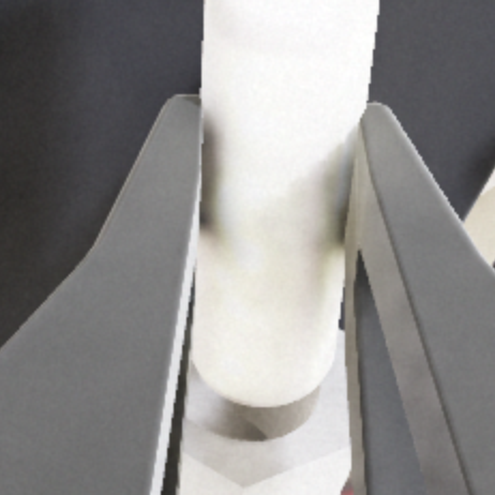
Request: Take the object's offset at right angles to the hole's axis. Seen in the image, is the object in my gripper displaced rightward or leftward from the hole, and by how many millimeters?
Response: Rightward, 1.7 mm
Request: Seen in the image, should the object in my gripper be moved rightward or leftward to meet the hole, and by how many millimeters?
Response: Leftward, 1.7 mm
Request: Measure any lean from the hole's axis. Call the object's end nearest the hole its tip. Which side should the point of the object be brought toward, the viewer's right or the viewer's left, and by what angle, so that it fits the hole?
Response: The viewer's left, 10°
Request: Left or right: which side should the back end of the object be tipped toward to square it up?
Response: Right
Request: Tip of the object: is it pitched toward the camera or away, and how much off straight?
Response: Away, 2°
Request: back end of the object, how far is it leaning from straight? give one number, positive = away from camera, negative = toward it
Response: -2°
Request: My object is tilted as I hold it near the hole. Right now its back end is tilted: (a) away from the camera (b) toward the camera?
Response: b
